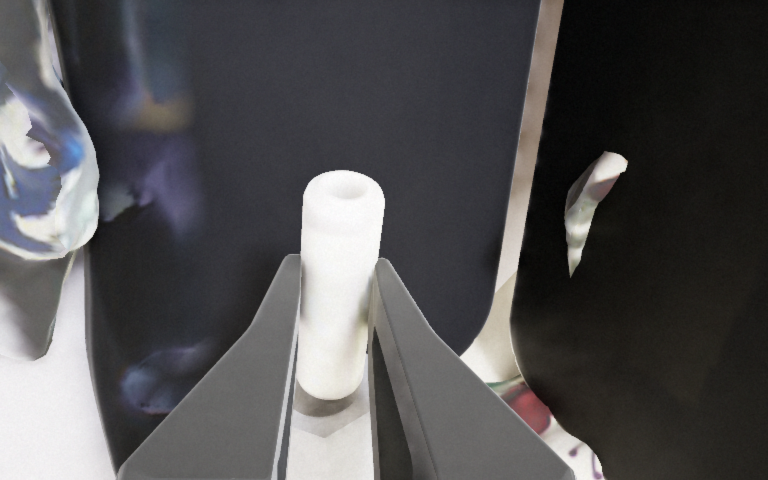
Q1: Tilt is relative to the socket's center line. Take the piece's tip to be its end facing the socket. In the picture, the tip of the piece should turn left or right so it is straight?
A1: right

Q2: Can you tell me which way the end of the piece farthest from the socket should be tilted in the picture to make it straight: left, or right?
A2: Left

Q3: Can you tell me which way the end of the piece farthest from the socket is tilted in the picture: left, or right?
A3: Right

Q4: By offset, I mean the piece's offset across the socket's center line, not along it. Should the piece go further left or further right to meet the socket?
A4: left

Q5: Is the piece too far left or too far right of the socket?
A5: right

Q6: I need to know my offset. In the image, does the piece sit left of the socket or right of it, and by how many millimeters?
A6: Right of it, 1.7 mm

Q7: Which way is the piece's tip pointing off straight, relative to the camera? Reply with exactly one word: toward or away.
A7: away

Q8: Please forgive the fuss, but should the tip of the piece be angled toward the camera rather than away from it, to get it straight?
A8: Yes
